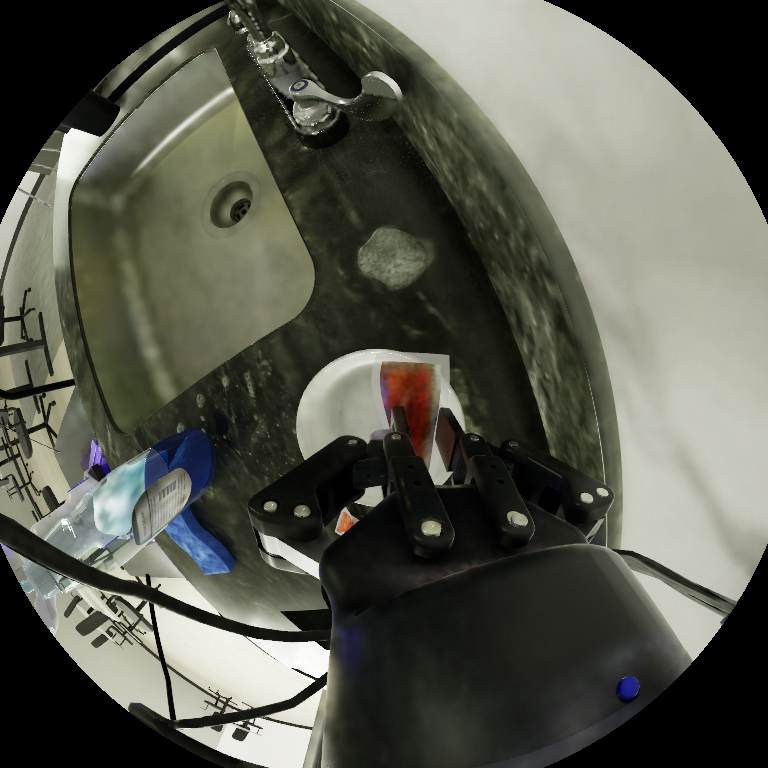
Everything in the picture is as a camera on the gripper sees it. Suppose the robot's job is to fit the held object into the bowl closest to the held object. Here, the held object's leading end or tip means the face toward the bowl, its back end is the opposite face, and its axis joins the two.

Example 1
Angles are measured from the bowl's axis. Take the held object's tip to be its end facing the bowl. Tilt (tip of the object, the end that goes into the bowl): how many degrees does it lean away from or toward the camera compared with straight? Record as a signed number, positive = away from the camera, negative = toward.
6°

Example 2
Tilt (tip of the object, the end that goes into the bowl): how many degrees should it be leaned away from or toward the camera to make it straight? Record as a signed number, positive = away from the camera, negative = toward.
-6°

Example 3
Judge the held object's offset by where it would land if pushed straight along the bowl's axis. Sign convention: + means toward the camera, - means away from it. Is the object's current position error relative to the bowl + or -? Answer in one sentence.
The error is +.

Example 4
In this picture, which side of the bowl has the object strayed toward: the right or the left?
It has strayed toward the right.

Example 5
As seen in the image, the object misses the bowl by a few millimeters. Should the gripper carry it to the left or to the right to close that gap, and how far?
To the left, 15.4 mm

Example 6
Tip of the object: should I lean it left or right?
Right.

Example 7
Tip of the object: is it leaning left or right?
Left.
